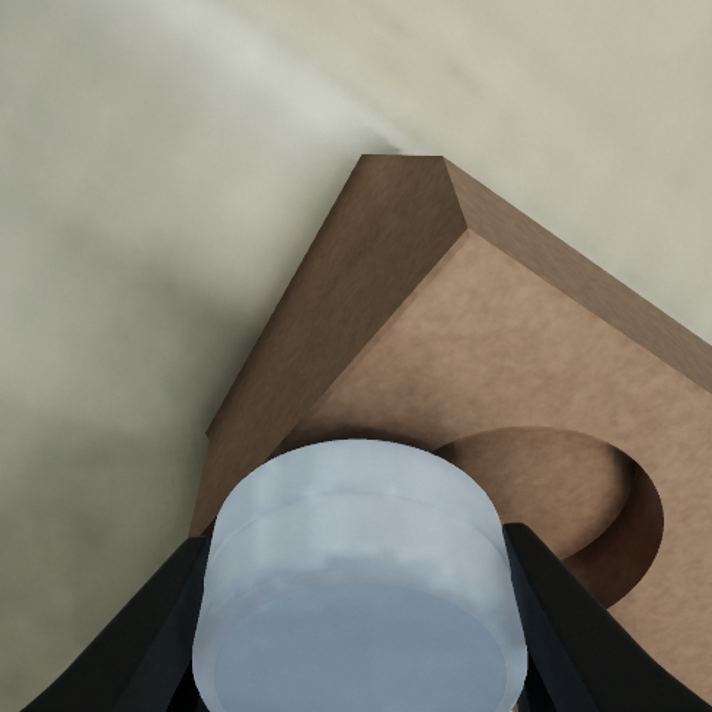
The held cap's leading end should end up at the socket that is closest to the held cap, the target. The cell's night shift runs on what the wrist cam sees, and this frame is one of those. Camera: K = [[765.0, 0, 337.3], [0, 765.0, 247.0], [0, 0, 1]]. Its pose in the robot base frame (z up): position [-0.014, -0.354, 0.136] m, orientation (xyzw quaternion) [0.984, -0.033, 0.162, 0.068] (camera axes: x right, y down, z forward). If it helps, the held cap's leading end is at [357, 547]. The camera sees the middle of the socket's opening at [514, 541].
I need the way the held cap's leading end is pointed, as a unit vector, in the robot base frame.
[0.33, 0.32, -0.89]
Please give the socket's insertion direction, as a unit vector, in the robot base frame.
[0.32, 0.31, -0.89]
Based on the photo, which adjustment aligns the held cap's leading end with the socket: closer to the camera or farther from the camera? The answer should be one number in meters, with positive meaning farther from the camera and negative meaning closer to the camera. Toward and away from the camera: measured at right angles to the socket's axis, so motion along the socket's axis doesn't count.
0.0053
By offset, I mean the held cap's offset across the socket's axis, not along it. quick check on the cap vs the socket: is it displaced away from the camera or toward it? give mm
toward the camera, 5.3 mm
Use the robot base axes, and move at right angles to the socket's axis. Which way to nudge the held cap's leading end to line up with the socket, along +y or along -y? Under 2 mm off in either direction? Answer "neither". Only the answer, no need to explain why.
-y
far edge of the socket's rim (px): [522, 637]
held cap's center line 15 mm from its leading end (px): [358, 644]
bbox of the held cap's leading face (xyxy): [213, 435, 501, 641]
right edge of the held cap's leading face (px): [502, 532]
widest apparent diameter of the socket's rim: 296 px
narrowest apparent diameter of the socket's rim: 210 px
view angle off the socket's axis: 49°
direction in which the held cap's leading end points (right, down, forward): [0.01, -0.46, 0.89]
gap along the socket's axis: 0.0027 m
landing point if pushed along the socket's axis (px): [357, 532]
